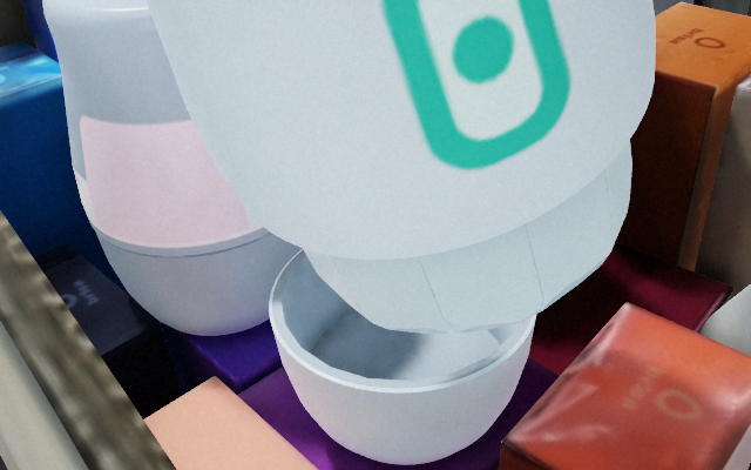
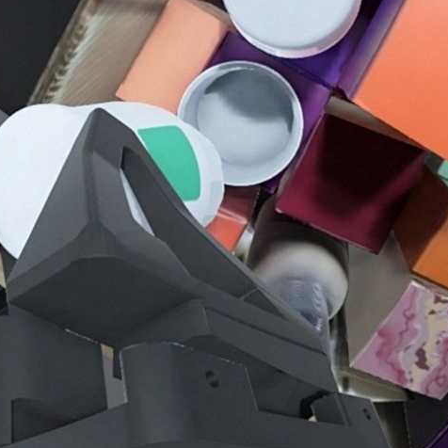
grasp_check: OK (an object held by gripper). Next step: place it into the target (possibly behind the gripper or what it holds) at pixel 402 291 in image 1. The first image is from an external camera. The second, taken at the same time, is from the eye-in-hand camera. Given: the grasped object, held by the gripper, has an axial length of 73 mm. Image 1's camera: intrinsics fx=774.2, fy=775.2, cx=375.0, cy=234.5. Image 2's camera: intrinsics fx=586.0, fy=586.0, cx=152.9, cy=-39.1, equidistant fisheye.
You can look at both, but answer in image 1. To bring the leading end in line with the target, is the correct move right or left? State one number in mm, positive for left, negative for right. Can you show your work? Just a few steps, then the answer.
Leading end at [464, 206], target at [402, 291]
Gap along the axis ≈ 36.7 mm
Pushed straight in, it lands at [461, 383]
Its miss has a component of 57.4 px right
Scale that way ≈ 5.37 px/mm
Offset = 57.4 / 5.37 = 10.7 mm
Answer: 10.7

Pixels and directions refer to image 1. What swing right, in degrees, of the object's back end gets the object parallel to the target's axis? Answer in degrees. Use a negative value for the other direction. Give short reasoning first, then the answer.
Leading end at [464, 206]
30 mm back along its center line: [408, 35]
If it were straight, that would be at [467, 2]
The difference has a component of 60.0 px left
At about 8.31 px/mm, that's 60.0 / 8.31 = 7.2 mm
Its back end leans asin(7.2 / 30) = 14° that way, so its leading end points right
Answer: 14

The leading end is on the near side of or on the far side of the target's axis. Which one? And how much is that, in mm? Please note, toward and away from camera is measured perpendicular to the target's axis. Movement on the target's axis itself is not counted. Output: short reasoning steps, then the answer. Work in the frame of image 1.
Leading end at [464, 206], target at [402, 291]
Gap along the axis ≈ 36.7 mm
Pushed straight in, it lands at [461, 383]
Its miss has a component of 91.8 px to the near side
Scale that way ≈ 3.68 px/mm
Offset = 91.8 / 3.68 = 24.9 mm
Answer: near side, 24.9 mm

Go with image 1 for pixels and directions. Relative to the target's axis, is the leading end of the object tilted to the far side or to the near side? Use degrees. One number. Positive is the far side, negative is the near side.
12
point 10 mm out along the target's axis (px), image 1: [400, 251]
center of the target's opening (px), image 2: [238, 124]
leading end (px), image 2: [167, 181]
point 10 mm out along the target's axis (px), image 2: [235, 128]
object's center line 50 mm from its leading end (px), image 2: [86, 185]
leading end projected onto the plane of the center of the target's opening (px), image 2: [188, 160]
